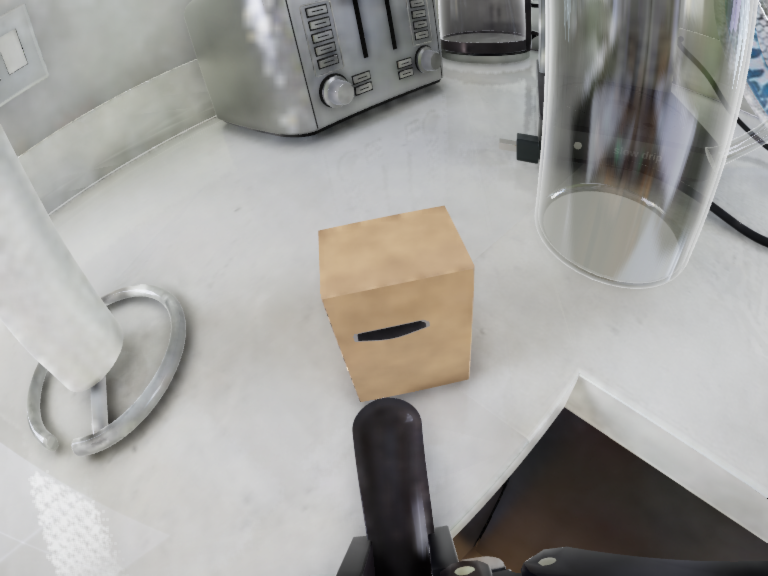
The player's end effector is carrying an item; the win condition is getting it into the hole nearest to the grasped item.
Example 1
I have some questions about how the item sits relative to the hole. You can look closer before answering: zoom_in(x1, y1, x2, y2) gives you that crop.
zoom_in(150, 166, 560, 576)
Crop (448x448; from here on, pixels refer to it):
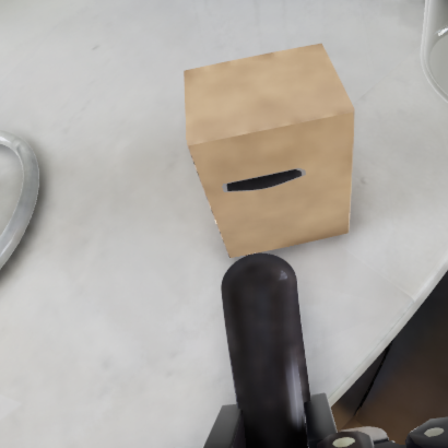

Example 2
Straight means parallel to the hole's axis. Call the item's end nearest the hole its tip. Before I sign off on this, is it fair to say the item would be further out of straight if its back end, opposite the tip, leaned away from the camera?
Yes

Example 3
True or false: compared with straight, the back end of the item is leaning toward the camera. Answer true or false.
false

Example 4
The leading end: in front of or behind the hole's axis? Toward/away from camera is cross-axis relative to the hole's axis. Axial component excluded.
behind

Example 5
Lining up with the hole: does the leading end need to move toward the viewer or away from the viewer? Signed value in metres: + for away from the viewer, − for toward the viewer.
-0.0150

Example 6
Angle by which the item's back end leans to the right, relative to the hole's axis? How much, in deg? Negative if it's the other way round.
-1

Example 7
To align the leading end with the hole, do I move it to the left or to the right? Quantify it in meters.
right, 0.0079 m
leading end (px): (254, 254)
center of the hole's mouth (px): (264, 182)
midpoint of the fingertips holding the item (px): (279, 428)
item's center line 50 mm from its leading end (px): (277, 400)
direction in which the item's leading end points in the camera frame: [-0.13, -0.75, 0.65]
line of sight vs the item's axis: 66°
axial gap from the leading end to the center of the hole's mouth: 0.0187 m
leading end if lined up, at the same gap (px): (274, 227)
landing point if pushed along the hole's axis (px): (247, 211)
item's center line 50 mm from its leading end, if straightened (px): (280, 397)
